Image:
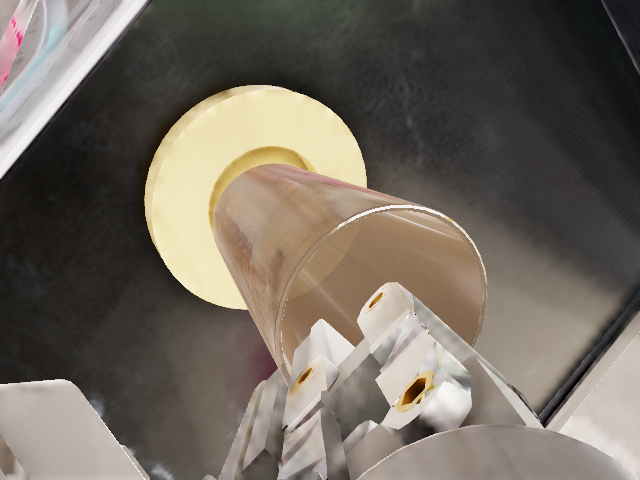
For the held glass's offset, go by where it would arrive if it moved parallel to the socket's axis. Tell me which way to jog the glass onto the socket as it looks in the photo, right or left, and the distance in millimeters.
Right, 0.9 millimeters
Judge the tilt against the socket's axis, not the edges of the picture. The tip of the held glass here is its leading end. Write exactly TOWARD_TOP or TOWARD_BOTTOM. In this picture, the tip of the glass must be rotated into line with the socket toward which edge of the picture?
TOWARD_TOP
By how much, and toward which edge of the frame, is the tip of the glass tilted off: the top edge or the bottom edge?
5° toward the bottom edge
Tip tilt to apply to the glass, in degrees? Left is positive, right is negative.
+5°
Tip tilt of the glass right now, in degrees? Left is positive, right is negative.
-5°
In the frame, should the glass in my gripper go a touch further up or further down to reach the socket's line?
up
